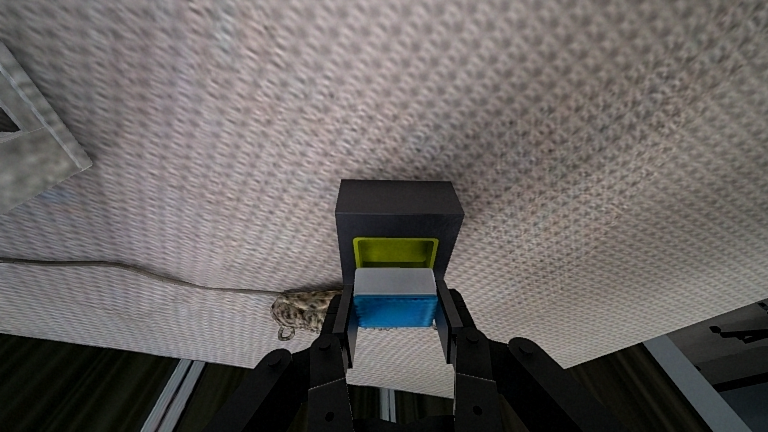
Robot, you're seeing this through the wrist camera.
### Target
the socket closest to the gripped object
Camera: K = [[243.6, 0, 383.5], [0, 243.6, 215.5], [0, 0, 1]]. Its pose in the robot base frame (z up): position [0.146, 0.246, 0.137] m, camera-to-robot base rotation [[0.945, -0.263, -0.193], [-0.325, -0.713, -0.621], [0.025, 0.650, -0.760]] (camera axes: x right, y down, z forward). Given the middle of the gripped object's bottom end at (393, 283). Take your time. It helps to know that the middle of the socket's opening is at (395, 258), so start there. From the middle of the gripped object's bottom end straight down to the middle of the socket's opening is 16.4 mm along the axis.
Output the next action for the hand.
Shift the gripped object 2 mm to the right and 3 mm toward the viewer. Then slide it straight in.
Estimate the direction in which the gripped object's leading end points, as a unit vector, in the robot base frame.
[0.00, 0.00, -1.00]
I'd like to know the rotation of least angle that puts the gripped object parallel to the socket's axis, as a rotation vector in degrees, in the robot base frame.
[0, 0, 0]
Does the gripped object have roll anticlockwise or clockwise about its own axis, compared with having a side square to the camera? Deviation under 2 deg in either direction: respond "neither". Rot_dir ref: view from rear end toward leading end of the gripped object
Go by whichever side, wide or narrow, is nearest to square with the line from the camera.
clockwise
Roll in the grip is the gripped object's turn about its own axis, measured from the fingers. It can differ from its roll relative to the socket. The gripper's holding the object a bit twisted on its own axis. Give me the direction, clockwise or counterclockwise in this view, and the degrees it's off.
Clockwise, 5°
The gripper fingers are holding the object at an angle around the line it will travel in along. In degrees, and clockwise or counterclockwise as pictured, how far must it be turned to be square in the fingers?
5 degrees, counterclockwise
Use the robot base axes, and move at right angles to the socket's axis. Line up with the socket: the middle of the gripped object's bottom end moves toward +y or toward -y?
+y
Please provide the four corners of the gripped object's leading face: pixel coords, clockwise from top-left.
(355, 266), (434, 266), (426, 297), (358, 297)
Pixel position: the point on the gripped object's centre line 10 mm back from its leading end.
(394, 298)
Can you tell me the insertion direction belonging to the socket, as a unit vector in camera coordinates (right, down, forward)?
[-0.03, -0.65, 0.76]
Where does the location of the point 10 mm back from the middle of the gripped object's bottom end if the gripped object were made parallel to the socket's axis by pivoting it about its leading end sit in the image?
(394, 298)
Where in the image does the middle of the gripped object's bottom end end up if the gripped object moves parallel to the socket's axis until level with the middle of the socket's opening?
(392, 261)
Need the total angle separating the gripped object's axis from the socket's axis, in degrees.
0 deg
